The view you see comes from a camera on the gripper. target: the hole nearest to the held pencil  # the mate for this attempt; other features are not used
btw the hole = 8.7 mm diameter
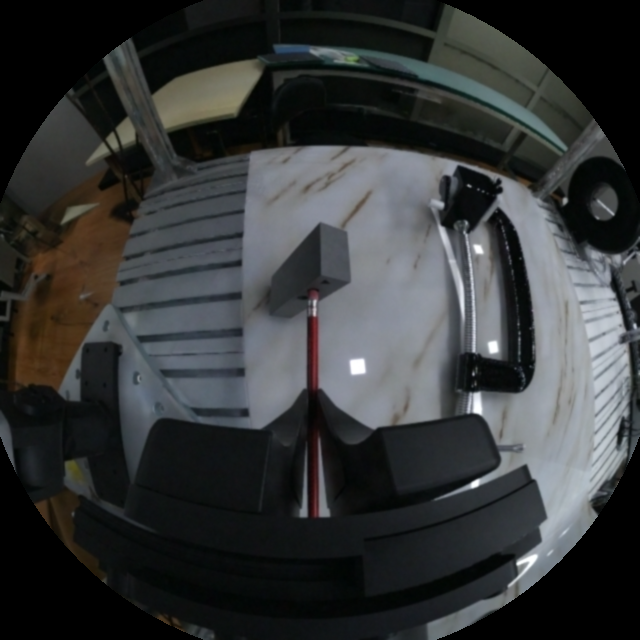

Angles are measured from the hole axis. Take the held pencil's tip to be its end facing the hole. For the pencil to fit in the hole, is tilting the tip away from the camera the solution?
No
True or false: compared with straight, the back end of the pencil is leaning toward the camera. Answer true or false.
true
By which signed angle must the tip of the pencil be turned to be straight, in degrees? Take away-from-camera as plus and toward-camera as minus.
-4°
